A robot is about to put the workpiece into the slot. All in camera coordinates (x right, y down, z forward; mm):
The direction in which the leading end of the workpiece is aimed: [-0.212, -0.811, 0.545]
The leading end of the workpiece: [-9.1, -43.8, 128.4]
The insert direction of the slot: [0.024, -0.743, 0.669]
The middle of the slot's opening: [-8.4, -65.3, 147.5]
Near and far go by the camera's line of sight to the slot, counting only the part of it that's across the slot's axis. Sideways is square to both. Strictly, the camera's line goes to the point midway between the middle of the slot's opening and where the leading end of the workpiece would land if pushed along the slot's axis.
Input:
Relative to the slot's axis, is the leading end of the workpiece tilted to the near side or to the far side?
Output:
near side
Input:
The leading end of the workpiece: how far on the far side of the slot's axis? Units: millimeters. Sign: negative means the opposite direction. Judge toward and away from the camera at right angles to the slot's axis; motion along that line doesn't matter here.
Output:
0
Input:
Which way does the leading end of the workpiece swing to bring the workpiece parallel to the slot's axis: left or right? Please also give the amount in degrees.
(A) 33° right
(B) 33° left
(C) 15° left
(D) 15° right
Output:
D
